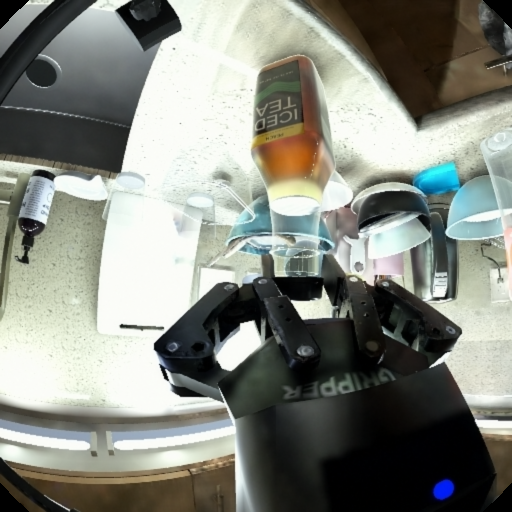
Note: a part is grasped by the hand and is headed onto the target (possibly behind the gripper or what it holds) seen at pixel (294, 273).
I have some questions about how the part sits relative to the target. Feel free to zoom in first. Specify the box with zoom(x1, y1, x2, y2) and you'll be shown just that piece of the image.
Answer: zoom(250, 230, 360, 340)
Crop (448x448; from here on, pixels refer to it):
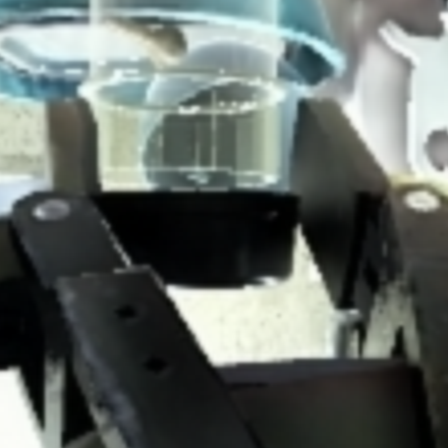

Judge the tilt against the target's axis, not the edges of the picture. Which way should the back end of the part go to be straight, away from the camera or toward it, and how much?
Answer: Toward the camera, 3 degrees.

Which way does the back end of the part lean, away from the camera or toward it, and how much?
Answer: Away from the camera, 3 degrees.

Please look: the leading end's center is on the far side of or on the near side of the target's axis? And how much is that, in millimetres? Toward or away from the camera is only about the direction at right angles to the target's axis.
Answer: Unclear from this view: probably between 15.0 mm to the near side and 14.0 mm to the far side. I'd look again from closer, or from another side.
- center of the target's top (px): (180, 179)
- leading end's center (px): (189, 194)
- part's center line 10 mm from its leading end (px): (188, 250)
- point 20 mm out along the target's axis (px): (176, 291)
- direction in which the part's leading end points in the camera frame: [0.03, -0.99, 0.12]
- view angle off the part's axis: 88 degrees
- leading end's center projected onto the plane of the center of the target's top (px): (189, 179)
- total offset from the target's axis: 1.7 mm
